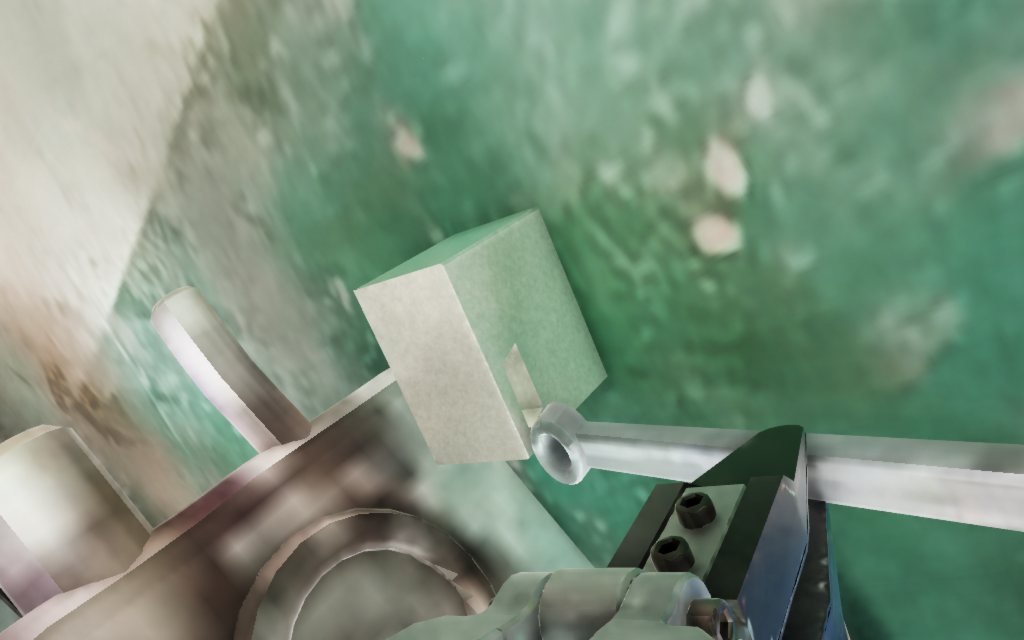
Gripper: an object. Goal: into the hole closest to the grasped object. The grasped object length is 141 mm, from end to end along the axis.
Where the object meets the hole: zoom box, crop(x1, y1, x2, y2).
crop(440, 190, 820, 570)
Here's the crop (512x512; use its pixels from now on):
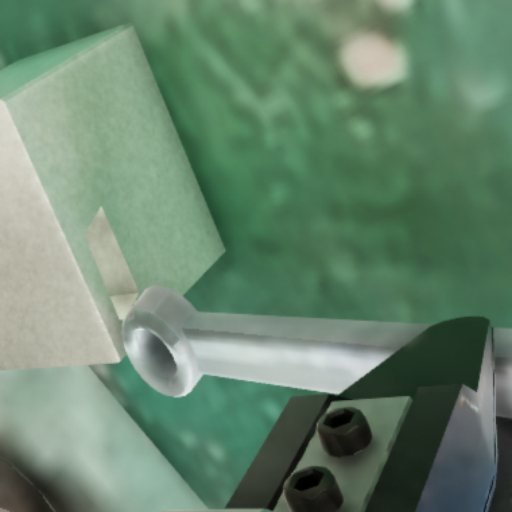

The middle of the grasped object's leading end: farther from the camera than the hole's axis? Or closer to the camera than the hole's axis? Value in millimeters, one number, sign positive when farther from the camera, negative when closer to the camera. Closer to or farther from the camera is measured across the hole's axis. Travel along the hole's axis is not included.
1.7

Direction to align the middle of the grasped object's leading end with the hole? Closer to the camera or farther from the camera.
closer

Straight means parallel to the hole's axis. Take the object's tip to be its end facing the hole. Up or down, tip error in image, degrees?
Up 6°

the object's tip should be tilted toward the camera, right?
yes

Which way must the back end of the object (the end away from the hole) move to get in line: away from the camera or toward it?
Away from the camera
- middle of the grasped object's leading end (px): [134, 340]
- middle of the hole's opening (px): [111, 264]
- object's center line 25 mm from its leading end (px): [223, 351]
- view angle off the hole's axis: 50°
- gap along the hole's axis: 2.1 mm
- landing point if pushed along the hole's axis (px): [125, 341]
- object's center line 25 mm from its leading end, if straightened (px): [242, 331]
